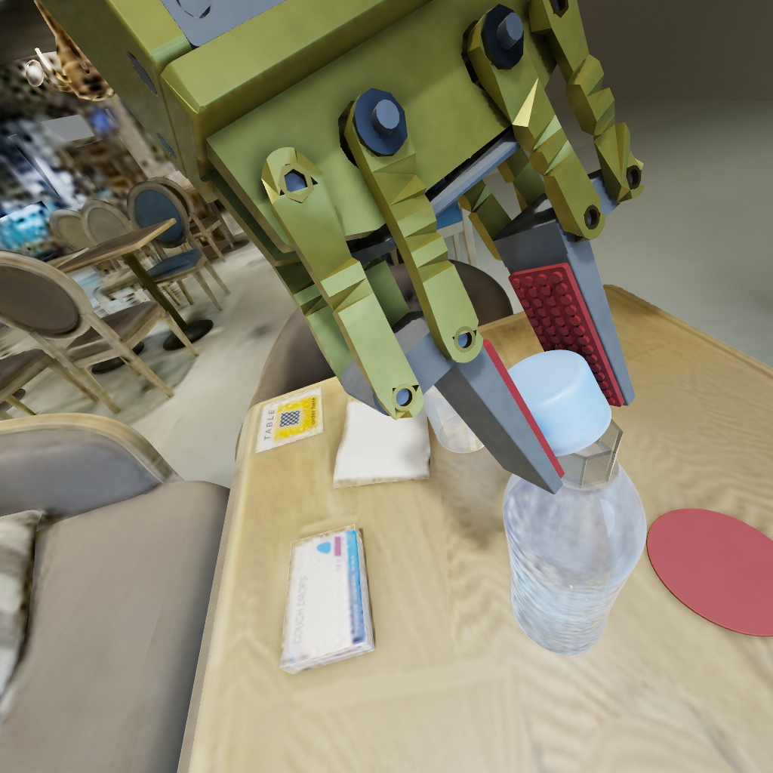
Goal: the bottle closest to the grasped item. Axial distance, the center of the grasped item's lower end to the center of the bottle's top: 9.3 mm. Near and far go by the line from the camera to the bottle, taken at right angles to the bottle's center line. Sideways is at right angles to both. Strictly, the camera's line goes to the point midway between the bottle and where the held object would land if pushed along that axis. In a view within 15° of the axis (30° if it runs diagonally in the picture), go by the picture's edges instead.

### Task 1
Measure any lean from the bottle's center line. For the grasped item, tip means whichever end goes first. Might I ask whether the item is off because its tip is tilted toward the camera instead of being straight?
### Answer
Yes
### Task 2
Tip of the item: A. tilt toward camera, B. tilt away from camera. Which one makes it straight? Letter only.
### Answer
B
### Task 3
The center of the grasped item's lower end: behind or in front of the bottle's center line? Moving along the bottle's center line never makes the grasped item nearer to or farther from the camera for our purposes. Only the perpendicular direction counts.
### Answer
In front
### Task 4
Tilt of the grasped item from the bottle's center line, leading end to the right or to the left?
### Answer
Right
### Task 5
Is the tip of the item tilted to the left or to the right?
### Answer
The tip is tilted to the right.
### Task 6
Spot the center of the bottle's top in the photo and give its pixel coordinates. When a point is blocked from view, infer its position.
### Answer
(581, 430)
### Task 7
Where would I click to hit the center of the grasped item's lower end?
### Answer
(561, 423)
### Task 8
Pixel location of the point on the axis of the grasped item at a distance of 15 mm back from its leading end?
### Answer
(543, 393)
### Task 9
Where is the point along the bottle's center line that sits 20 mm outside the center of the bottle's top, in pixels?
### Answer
(586, 392)
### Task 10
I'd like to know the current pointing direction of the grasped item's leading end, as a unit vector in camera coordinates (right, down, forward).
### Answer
[0.58, 0.74, 0.35]
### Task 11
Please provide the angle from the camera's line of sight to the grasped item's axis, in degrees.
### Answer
50
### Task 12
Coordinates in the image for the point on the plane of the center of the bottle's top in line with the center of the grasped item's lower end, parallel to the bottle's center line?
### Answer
(559, 440)
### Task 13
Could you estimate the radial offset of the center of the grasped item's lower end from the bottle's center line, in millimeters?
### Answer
9
